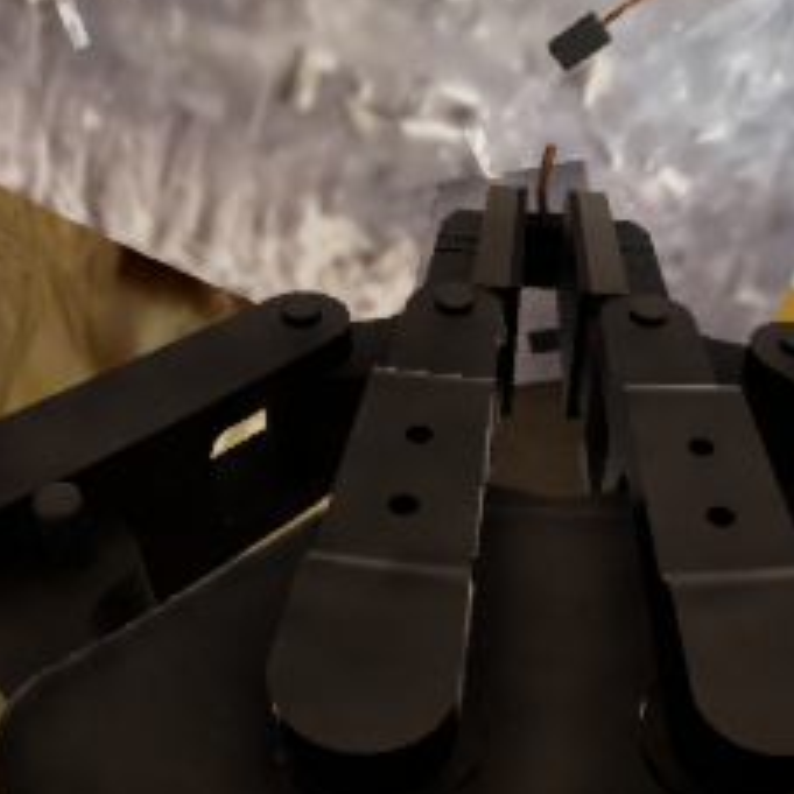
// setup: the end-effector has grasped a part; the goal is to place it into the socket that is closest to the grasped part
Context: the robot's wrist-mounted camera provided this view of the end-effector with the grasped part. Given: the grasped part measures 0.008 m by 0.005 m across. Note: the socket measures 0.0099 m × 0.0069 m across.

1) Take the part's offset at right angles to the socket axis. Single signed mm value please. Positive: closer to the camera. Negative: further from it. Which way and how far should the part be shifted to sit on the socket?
3

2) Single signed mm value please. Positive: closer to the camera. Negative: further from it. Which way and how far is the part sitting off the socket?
-3

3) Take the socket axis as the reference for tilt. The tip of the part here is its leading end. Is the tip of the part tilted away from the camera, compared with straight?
Yes

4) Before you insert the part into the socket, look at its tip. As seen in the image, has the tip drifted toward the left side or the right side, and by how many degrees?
The left side, 15 degrees

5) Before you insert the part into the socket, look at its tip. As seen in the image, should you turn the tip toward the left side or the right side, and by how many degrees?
The right side, 15 degrees
